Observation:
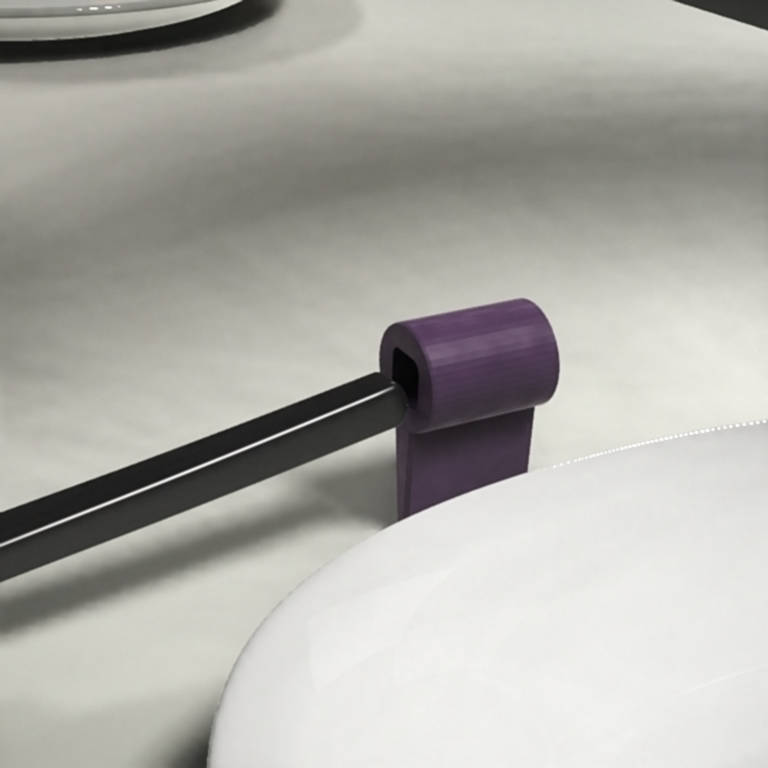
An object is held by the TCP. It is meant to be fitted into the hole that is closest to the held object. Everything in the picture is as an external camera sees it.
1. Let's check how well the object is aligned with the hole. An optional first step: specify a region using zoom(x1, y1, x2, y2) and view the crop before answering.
zoom(210, 260, 470, 520)
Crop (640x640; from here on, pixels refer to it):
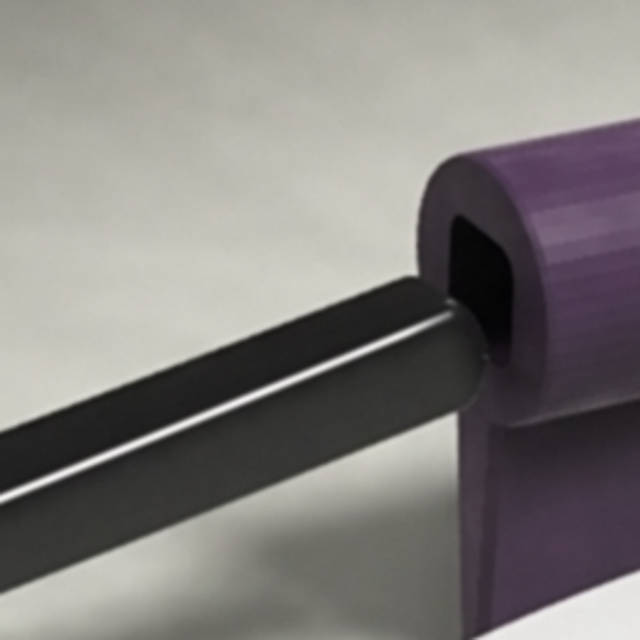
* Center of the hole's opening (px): [480, 291]
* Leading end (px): [463, 330]
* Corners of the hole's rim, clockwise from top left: [450, 205], [514, 256], [510, 378], [447, 324]
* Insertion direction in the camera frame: [0.88, -0.19, 0.43]
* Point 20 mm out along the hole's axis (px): [254, 339]
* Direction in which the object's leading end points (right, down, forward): [0.85, -0.33, 0.41]
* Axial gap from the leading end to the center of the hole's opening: 2 mm
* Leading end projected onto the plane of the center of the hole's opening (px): [488, 325]
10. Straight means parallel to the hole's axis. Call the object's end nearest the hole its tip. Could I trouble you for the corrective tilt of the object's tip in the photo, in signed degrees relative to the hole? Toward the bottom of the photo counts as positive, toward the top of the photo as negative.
+8°
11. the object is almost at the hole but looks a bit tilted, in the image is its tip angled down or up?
its tip is angled up.
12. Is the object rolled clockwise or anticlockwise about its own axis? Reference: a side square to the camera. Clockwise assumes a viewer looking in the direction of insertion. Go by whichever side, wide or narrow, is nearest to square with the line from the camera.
Clockwise
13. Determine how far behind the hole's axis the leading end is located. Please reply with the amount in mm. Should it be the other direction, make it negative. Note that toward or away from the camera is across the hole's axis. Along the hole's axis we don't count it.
0
